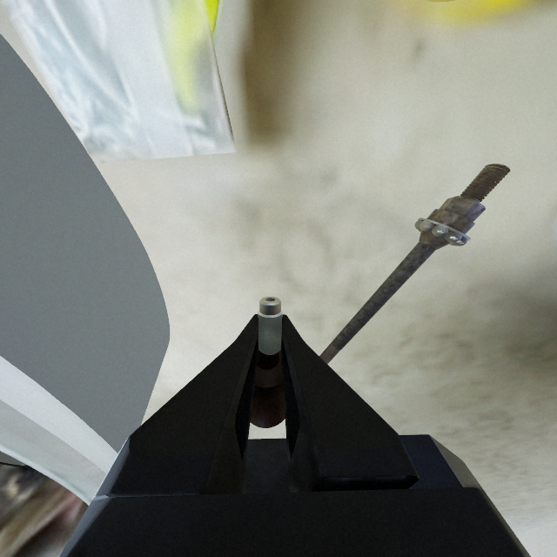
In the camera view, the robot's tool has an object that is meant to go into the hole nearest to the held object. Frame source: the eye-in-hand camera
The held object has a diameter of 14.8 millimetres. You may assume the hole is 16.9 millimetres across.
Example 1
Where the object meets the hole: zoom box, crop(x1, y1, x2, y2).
crop(180, 270, 310, 400)
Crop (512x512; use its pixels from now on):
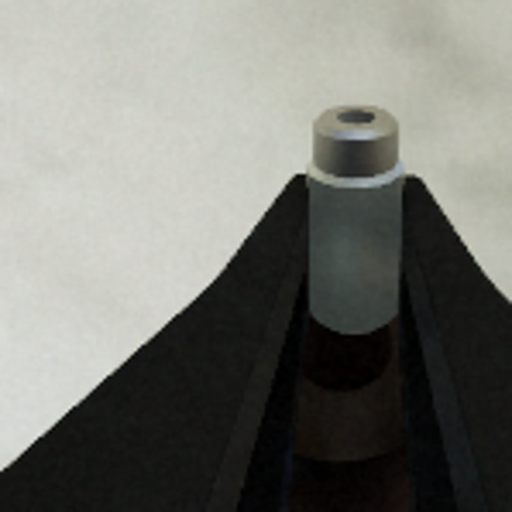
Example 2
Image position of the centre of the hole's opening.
(343, 344)
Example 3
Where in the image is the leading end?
(354, 312)
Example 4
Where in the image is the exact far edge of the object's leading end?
(354, 286)
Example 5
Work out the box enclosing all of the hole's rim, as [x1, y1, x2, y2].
[293, 304, 393, 390]
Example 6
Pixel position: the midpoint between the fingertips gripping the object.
(356, 202)
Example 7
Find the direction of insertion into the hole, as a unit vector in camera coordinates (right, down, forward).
[-0.03, 0.90, 0.44]
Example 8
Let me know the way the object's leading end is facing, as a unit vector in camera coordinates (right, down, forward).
[-0.02, 0.97, 0.23]
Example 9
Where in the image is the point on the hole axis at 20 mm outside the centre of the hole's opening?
(344, 257)
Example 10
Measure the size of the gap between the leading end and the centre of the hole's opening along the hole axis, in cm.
0.8 cm
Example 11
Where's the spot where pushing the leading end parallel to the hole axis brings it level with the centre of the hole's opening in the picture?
(353, 346)
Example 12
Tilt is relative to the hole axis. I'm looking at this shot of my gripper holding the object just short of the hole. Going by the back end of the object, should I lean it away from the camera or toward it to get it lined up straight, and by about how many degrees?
Toward the camera, 13°
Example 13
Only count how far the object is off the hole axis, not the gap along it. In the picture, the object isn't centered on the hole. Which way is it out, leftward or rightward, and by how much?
Rightward, 2 mm
